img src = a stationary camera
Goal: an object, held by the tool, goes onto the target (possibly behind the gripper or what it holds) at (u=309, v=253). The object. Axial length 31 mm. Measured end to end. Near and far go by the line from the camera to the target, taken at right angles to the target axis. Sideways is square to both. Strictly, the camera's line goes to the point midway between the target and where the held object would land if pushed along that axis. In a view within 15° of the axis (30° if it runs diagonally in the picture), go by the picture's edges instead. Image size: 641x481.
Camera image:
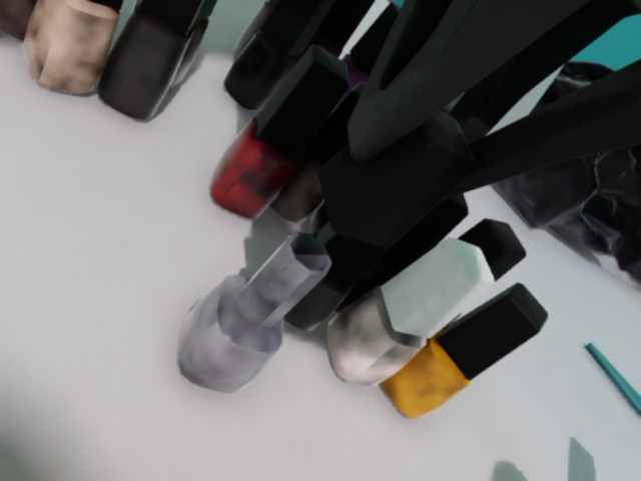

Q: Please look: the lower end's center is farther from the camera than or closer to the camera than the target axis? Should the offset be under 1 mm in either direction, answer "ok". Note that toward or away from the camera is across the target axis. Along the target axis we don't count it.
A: ok
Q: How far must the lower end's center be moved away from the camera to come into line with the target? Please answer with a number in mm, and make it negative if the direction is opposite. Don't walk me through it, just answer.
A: 0.4
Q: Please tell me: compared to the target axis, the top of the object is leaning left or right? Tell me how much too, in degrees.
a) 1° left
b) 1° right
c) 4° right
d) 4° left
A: c
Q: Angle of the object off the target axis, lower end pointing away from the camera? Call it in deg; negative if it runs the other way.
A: 1
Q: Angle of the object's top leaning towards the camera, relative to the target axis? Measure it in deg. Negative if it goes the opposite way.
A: 1
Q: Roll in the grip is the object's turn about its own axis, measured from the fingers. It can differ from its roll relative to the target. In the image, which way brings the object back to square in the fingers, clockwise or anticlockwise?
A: clockwise
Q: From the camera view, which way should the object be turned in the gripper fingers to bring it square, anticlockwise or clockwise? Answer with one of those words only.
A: clockwise
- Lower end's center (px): (353, 209)
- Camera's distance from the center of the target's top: 14.7 cm
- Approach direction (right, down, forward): [-0.56, 0.59, 0.58]
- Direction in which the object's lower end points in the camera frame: [-0.61, 0.52, 0.59]
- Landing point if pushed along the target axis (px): (309, 254)
